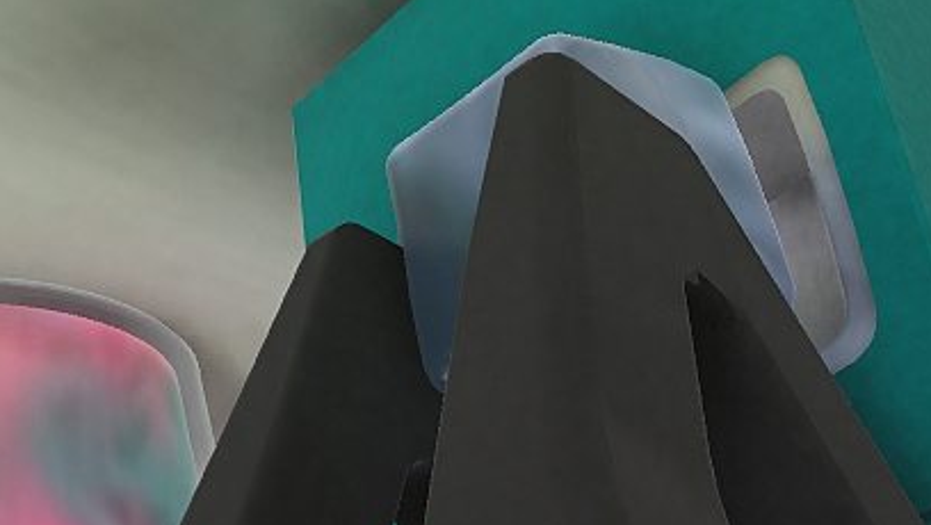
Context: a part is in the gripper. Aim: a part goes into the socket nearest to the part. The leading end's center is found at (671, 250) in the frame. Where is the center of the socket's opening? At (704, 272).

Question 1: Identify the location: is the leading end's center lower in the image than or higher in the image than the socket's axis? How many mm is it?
Higher, 1 mm
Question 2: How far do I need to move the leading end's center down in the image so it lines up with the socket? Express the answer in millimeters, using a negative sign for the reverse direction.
1
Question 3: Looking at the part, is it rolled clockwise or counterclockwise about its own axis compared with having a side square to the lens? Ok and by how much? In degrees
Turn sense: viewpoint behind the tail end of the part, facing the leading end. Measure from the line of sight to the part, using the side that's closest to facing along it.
Counterclockwise, 36°
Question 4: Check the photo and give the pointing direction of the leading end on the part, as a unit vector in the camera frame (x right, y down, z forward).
[0.65, 0.17, 0.74]
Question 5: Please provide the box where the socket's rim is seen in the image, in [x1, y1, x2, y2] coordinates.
[577, 74, 857, 471]
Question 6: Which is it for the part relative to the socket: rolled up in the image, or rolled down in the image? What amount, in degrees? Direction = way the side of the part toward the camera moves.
Down, 3°
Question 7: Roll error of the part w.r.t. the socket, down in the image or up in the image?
Down
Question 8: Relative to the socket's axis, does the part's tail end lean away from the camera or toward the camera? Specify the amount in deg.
Toward, 8°
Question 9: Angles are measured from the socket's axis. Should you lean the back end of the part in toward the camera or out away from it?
away
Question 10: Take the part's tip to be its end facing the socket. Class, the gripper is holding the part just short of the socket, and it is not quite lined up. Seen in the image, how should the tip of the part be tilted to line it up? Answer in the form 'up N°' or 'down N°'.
down 5°
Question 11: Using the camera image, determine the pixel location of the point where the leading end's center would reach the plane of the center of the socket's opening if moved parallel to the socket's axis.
(706, 264)
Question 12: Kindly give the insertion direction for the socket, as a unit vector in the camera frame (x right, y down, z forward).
[0.71, 0.28, 0.64]
